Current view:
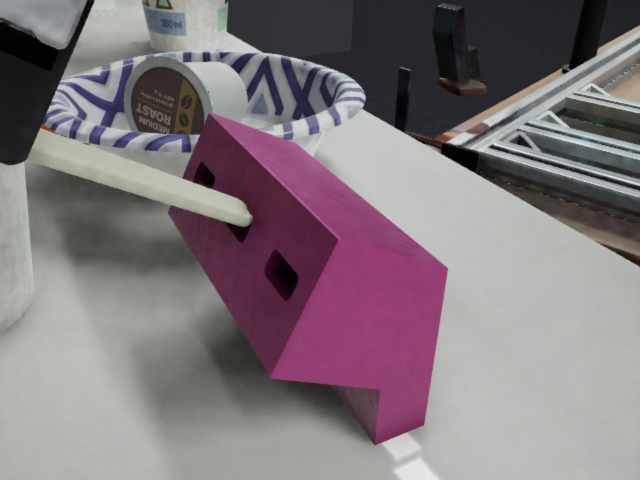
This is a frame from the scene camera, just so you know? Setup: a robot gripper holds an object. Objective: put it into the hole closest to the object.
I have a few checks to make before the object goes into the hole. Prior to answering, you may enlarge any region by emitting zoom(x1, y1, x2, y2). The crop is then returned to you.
zoom(50, 80, 290, 320)
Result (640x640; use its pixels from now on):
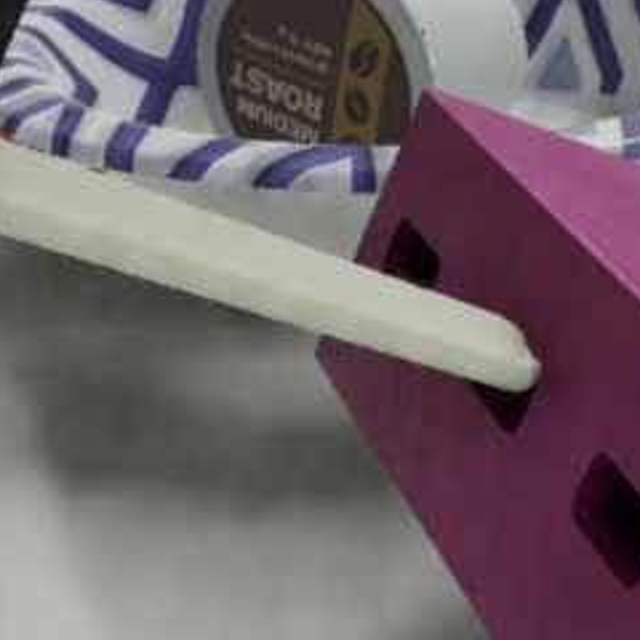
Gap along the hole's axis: 0.3 mm
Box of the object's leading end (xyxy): [507, 326, 547, 395]
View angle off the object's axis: 63.0 deg
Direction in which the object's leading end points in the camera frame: [0.79, 0.26, 0.55]
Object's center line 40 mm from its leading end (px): (125, 225)
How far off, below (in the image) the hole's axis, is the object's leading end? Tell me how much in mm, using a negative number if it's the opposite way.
-2.2
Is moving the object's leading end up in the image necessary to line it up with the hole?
No
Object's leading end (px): (526, 360)
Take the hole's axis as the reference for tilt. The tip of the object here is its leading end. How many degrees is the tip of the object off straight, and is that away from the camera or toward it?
1.7°, toward the camera
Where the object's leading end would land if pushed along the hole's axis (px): (529, 360)
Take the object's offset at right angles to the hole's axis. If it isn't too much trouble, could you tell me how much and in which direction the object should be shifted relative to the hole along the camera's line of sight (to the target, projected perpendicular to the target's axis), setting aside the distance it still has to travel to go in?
5.0 mm away from the camera
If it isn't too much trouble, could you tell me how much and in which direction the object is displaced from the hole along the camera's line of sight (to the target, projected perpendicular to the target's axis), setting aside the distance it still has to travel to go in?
5.0 mm toward the camera
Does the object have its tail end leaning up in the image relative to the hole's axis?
Yes
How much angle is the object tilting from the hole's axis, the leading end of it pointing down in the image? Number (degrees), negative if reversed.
3.1
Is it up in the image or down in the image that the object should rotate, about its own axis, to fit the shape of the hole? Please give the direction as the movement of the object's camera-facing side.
Up
